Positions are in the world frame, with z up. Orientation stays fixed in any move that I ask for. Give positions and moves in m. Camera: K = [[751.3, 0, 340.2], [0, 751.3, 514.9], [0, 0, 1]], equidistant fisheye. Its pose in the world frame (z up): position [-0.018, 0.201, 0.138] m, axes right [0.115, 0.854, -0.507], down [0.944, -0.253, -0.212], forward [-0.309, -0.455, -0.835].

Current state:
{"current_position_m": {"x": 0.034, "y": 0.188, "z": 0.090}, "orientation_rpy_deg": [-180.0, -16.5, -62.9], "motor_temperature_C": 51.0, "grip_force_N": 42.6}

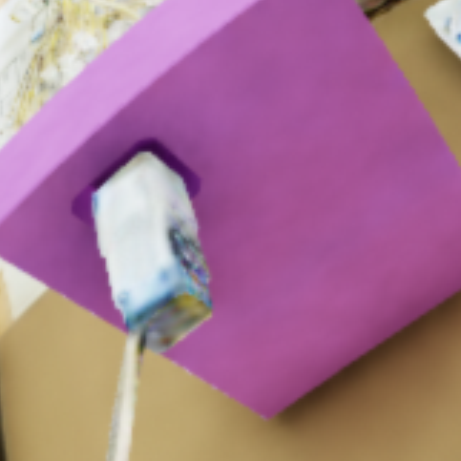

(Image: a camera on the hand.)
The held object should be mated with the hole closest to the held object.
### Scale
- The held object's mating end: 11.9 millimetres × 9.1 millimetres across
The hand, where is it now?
{"x": 0.034, "y": 0.188, "z": 0.090}
